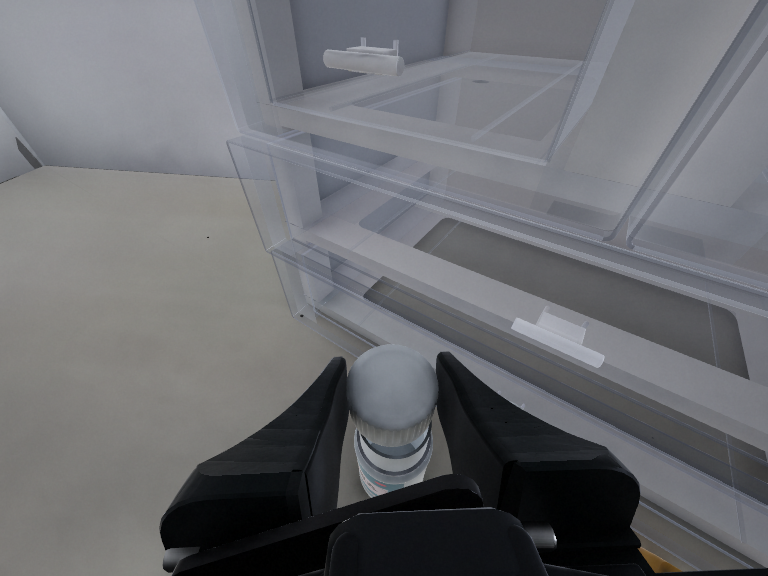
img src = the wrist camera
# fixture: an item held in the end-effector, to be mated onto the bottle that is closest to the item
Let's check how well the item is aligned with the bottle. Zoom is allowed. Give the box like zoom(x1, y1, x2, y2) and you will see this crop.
zoom(310, 310, 480, 480)
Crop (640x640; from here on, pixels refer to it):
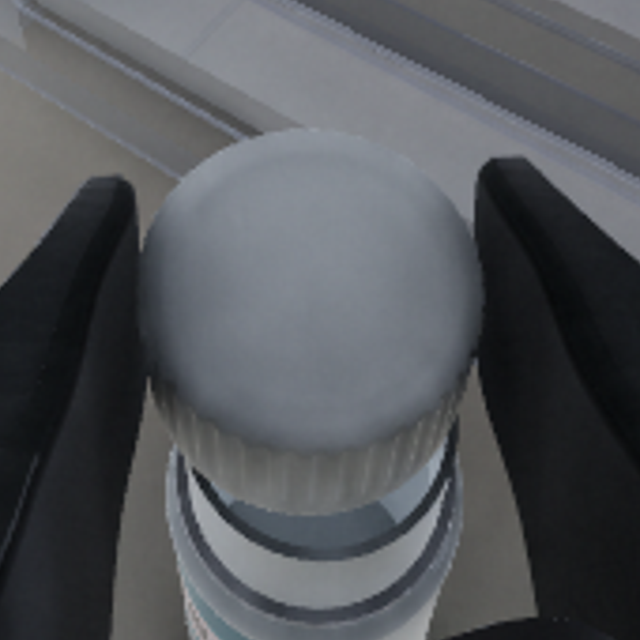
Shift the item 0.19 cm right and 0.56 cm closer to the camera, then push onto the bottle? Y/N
Yes. It's already straight, so go ahead.
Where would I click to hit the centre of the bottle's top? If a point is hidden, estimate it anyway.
(319, 408)
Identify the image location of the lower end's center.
(306, 348)
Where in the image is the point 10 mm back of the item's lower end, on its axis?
(308, 306)
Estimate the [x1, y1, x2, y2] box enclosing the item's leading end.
[147, 208, 464, 517]
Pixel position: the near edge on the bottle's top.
(311, 562)
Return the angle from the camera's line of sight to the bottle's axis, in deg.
23
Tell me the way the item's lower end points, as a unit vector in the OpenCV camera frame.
[0.00, 0.71, 0.70]
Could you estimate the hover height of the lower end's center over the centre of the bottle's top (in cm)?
0.24
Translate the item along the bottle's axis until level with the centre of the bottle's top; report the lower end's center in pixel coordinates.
(305, 357)
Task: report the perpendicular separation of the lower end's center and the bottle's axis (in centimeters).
0.60
